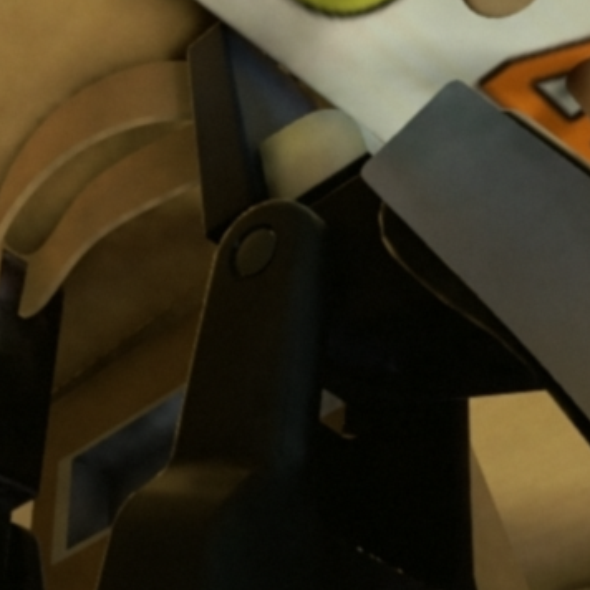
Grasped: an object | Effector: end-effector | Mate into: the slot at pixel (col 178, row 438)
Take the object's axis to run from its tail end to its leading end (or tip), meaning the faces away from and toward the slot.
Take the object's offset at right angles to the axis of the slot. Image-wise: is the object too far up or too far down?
Too far up

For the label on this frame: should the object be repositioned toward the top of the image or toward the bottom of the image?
Bottom

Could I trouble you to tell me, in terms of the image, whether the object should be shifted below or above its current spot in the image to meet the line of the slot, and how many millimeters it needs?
Below, 27 mm

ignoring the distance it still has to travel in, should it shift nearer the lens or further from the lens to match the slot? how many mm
further from the lens, 7 mm

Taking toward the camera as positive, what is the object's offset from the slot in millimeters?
7 mm

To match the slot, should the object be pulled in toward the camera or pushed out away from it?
Pushed out
